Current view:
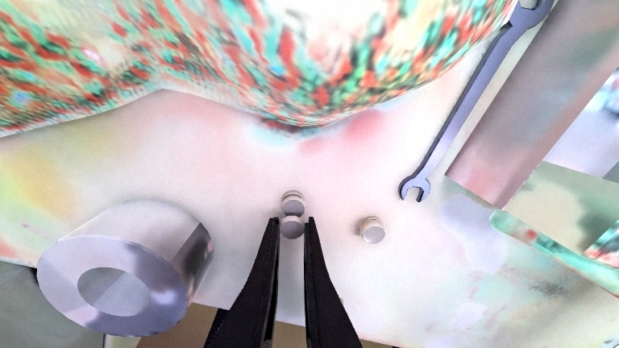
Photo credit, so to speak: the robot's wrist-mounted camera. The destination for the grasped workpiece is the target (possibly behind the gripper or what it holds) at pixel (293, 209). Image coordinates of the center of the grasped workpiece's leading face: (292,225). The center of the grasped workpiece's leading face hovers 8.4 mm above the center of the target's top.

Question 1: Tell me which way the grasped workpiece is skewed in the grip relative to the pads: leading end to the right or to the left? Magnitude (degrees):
Unclear from this view: probably between 6° left and 26° right. I'd look again from closer, or from another side.

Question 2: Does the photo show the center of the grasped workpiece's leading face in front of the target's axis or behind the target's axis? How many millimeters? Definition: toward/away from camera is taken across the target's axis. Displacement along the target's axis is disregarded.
Behind, 6.1 mm

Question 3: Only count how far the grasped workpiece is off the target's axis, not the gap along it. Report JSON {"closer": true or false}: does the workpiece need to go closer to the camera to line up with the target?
{"closer": true}

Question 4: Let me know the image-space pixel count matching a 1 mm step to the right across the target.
1.6

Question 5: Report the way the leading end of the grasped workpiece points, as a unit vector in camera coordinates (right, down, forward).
[-0.04, -0.46, 0.89]

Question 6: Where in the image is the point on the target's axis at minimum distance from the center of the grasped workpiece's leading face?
(292,216)

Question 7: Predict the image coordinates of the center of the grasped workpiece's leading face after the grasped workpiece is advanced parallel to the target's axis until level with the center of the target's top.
(292,217)
